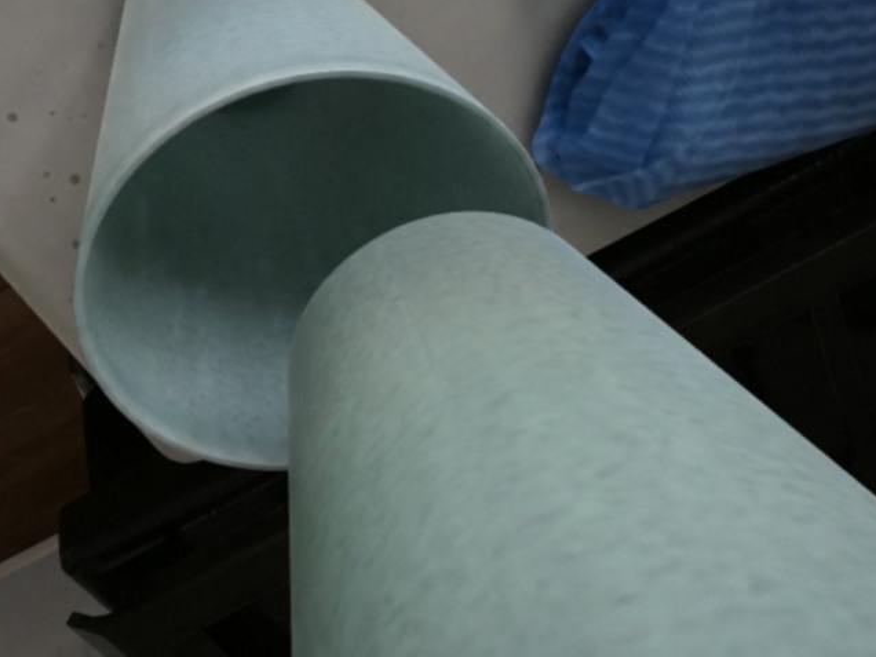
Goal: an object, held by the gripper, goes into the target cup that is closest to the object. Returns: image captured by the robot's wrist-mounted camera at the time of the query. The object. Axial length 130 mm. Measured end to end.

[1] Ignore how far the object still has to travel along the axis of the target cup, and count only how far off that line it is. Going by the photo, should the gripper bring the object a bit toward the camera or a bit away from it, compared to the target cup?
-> A bit toward the camera, 5.7 mm.

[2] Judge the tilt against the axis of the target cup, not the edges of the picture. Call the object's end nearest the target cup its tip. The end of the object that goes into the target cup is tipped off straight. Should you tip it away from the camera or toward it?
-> toward

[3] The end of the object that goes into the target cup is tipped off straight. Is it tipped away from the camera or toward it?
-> away

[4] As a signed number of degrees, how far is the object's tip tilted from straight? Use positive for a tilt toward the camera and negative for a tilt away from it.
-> -6°

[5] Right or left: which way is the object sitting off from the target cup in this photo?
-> right
